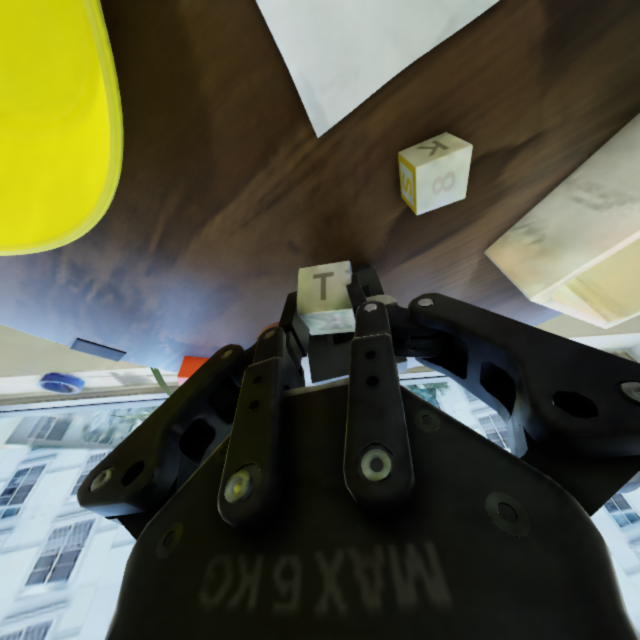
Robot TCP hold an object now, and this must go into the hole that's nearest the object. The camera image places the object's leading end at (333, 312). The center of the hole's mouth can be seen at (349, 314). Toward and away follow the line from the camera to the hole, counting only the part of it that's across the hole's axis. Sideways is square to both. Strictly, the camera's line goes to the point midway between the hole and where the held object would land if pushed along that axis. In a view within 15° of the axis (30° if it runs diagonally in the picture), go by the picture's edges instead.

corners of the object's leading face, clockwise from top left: (312, 295), (355, 289), (358, 331), (310, 335)
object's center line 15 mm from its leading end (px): (328, 300)
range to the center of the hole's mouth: 14.6 cm
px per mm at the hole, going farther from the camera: 1.3
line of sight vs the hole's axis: 27 degrees
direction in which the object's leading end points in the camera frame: [0.25, 0.43, 0.87]
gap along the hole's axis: 5.9 mm
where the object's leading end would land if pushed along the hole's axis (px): (336, 316)
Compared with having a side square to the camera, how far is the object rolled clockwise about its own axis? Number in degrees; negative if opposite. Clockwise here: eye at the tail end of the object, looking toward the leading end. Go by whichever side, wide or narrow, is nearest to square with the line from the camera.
19
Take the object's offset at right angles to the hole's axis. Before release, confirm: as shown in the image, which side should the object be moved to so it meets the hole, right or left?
Right
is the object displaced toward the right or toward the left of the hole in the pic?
toward the left
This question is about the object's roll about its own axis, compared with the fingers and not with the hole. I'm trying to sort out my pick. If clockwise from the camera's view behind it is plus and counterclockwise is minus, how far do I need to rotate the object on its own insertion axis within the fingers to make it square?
-9°
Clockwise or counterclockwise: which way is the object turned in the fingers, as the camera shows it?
clockwise
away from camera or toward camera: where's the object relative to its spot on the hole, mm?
away from camera, 4.2 mm
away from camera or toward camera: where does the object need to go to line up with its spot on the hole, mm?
toward camera, 4.2 mm
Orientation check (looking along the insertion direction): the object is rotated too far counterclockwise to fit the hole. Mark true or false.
False
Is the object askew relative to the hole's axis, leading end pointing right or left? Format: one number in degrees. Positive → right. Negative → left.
-5
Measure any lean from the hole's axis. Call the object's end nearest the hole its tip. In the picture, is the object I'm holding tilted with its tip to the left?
Yes
